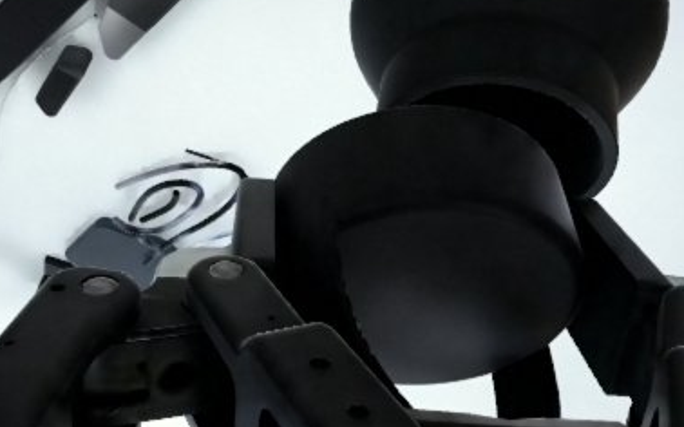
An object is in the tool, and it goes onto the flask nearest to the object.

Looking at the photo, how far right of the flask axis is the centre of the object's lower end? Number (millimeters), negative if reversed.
-14.8

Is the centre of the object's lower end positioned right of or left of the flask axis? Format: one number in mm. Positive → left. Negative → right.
+14.8

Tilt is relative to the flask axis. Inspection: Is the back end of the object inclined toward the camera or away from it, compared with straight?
The back end is inclined 7.5° toward the camera.

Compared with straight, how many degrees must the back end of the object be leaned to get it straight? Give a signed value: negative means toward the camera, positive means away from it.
+7.5°

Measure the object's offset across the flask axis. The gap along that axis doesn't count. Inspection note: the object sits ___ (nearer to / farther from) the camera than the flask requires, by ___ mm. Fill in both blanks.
Nearer to, 2.4 mm

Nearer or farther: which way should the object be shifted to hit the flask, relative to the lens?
Farther

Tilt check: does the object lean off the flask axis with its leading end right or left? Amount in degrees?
12.3° left

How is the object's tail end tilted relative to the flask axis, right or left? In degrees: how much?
12.3° right

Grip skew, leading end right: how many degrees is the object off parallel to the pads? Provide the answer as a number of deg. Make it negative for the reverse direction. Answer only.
-0.3
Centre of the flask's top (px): x=488, y=157
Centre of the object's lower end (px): x=409, y=213
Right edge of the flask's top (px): x=617, y=171
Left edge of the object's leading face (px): x=265, y=217
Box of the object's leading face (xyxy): [266, 103, 559, 298]
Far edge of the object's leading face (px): x=407, y=298
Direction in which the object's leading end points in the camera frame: [0.04, -0.71, 0.70]
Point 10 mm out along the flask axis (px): x=485, y=194
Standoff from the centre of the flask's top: 19.0 mm
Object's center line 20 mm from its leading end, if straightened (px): x=396, y=297
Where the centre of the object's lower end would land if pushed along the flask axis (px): x=420, y=143
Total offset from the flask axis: 15.0 mm
